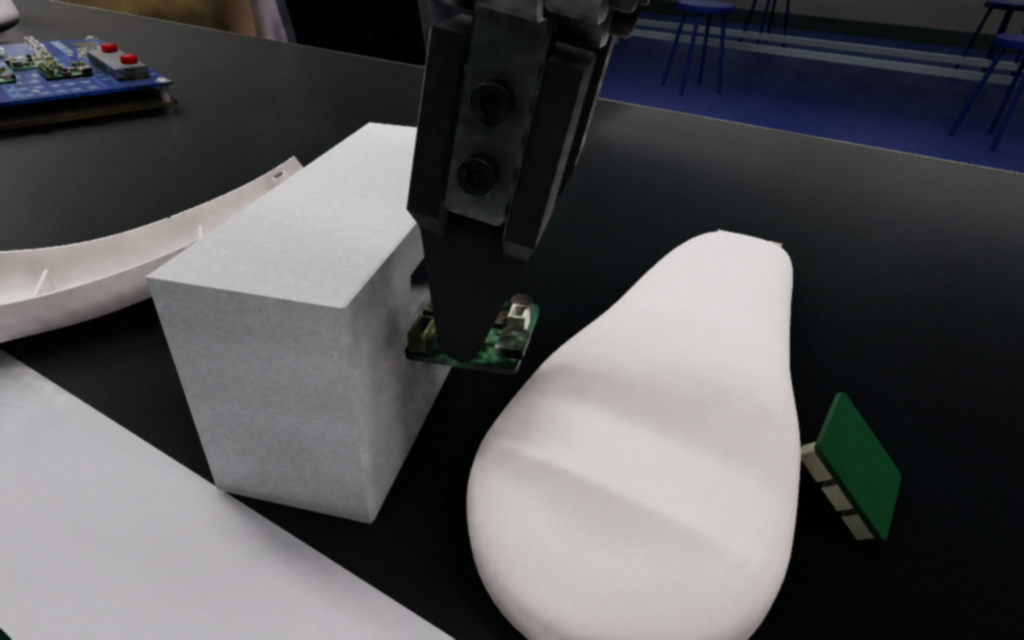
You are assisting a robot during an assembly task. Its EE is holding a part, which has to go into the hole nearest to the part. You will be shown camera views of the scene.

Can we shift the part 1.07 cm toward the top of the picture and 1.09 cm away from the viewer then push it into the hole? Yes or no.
Yes. It's already straight, so go ahead.
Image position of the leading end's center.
(423, 314)
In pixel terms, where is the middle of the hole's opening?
(431, 267)
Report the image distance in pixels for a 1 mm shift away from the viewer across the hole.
1.3
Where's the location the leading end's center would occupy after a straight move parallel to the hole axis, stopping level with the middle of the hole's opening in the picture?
(409, 312)
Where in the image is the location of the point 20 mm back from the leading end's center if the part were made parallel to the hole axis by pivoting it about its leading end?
(515, 329)
